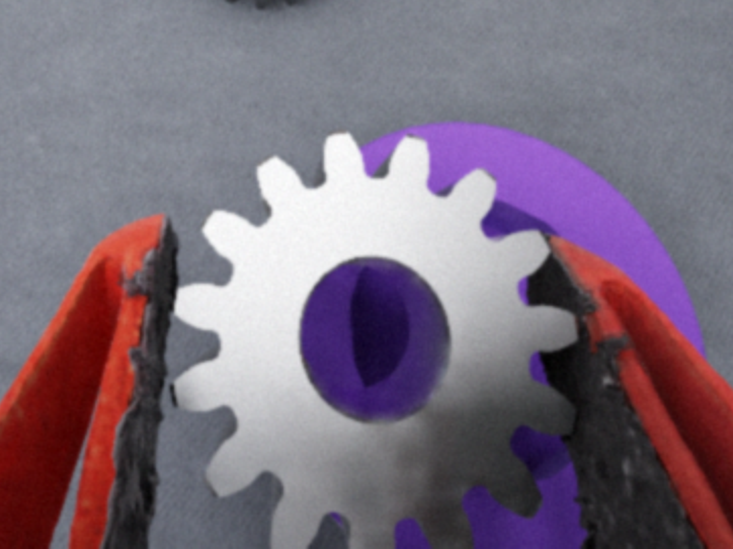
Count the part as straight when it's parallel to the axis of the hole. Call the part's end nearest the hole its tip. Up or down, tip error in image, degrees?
Up 11°
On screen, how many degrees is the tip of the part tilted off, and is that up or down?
11°, up
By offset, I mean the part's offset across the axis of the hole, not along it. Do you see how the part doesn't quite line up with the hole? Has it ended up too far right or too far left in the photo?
It's ended up too far left.
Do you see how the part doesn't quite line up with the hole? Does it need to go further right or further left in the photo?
It needs to go further right.
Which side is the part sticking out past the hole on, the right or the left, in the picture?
left
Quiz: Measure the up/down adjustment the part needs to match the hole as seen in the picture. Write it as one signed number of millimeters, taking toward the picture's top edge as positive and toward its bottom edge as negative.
+3.3 mm
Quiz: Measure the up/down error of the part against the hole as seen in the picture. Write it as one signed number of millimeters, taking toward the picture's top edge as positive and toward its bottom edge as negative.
-3.3 mm
